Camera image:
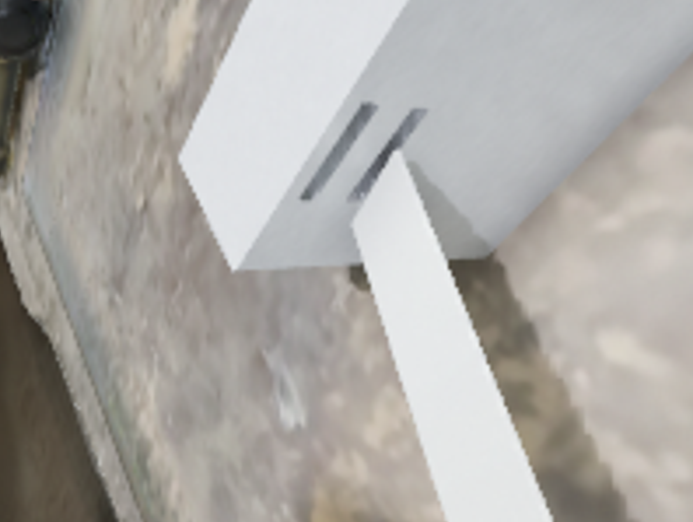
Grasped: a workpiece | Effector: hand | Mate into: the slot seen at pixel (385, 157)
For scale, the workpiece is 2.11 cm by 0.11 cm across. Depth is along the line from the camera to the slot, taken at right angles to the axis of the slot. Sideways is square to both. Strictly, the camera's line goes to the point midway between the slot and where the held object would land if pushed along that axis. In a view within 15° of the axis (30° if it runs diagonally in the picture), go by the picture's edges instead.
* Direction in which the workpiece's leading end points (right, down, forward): [-0.09, -0.78, 0.62]
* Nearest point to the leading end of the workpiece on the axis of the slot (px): [390, 165]
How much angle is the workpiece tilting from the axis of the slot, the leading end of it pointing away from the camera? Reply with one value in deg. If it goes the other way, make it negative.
12
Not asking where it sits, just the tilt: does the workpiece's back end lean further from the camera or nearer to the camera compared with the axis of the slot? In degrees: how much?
Nearer, 12 degrees
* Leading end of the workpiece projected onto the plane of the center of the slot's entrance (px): [369, 181]
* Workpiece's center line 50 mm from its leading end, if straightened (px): [521, 405]
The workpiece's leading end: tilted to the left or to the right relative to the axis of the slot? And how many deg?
Right, 10 degrees
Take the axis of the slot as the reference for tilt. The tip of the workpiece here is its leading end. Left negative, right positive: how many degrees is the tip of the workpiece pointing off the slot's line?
10°
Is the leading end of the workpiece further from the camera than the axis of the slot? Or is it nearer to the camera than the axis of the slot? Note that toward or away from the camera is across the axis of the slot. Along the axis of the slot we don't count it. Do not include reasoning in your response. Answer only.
Further
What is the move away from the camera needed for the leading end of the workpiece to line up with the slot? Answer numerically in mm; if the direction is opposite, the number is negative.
-3.9
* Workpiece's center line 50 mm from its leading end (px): [455, 410]
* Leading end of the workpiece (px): [374, 188]
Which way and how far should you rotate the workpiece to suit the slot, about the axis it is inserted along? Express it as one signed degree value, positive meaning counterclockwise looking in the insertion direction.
-8°
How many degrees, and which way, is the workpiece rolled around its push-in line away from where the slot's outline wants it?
8° counterclockwise.
